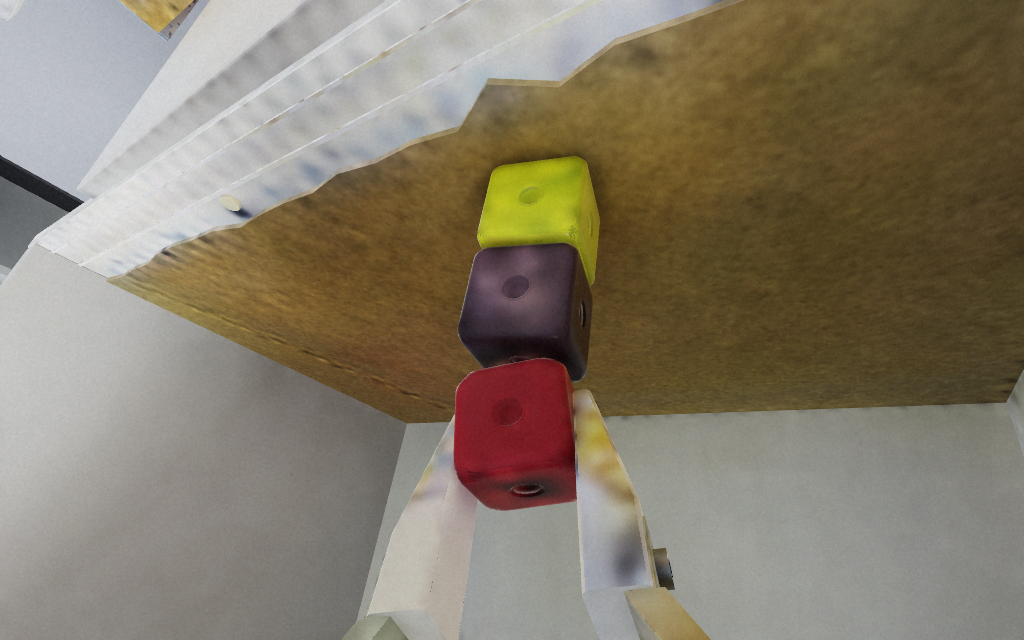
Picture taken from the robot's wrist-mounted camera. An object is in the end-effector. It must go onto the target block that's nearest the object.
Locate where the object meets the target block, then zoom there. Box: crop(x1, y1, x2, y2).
crop(390, 320, 650, 580)
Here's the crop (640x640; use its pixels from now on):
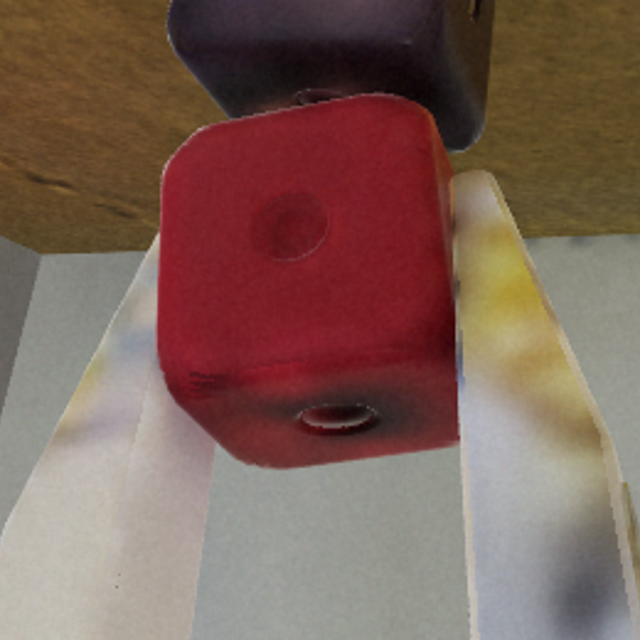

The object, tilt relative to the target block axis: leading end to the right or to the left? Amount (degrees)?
left, 10°

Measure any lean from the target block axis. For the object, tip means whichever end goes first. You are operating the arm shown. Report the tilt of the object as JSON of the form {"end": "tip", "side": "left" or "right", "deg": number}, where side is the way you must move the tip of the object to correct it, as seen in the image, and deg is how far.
{"end": "tip", "side": "right", "deg": 10}

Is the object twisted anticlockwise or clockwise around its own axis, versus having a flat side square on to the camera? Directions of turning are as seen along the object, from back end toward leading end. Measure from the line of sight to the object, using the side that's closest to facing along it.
anticlockwise

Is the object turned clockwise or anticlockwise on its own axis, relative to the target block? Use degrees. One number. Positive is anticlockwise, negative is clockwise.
-1

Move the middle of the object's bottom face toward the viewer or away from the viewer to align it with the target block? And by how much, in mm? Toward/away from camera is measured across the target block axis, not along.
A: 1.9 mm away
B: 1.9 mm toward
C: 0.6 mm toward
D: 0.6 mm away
B

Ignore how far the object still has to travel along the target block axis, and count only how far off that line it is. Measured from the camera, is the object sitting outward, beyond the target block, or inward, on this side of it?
Outward

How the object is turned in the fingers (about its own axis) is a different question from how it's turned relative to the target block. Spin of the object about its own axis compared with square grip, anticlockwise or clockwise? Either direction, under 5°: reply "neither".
neither

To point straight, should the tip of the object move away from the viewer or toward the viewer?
toward

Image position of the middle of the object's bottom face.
(322, 167)

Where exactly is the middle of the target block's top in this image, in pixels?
(329, 108)

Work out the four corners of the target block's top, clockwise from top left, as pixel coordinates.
(163, 51), (427, 47), (479, 158), (252, 155)

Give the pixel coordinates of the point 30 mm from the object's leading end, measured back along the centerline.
(335, 394)

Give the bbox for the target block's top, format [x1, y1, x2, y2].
[163, 47, 479, 158]

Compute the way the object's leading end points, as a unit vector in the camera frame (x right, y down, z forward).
[-0.04, -0.78, 0.63]

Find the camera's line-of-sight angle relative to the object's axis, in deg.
59°

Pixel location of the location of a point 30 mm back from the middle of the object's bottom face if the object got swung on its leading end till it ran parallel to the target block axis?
(290, 405)

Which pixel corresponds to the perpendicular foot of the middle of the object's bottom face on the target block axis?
(322, 161)

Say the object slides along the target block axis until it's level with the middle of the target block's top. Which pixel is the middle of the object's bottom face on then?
(329, 113)
